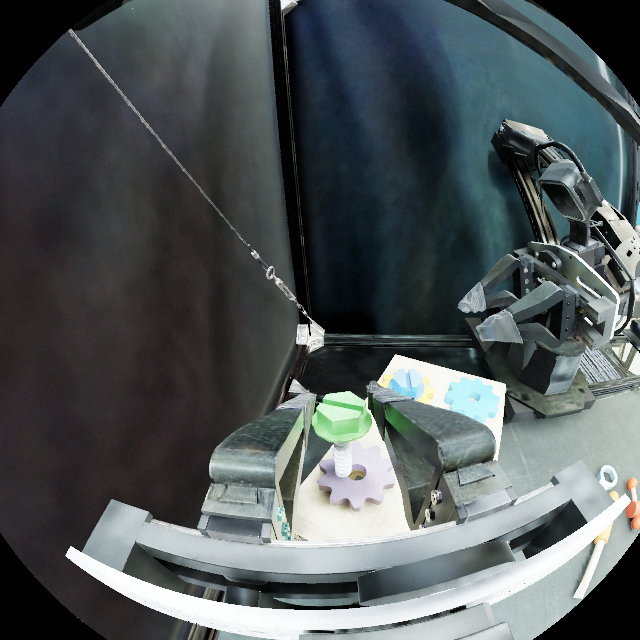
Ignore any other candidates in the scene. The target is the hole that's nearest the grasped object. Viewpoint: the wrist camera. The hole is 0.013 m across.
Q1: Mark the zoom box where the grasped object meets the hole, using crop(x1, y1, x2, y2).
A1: crop(290, 420, 390, 520)
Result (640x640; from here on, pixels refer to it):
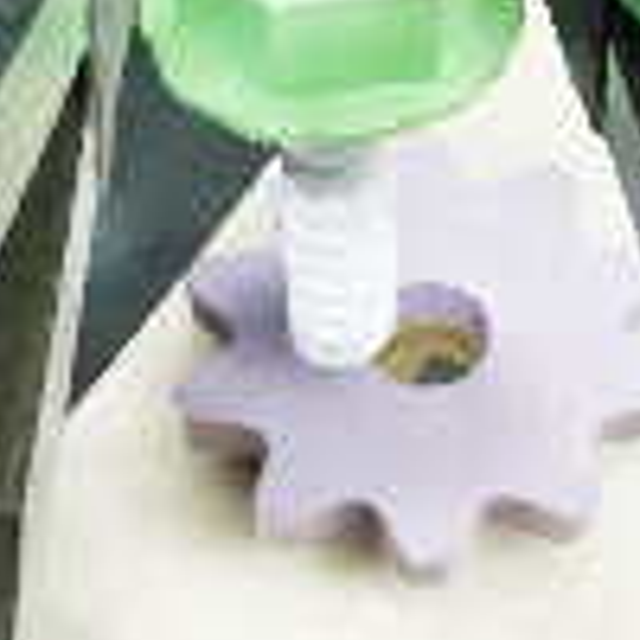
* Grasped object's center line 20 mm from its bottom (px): (338, 212)
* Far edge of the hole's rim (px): (426, 280)
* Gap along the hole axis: 1 mm
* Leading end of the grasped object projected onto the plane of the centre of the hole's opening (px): (341, 335)
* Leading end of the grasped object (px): (341, 329)
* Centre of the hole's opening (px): (427, 332)
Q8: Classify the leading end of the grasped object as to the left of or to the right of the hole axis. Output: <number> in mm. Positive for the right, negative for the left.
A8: -9
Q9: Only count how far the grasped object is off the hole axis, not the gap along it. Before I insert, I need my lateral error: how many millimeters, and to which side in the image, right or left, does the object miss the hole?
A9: 9 mm, left
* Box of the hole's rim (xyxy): [364, 280, 490, 386]
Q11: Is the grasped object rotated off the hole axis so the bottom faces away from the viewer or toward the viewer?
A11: Toward
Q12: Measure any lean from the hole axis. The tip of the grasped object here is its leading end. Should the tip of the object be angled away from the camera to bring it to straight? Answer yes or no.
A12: yes
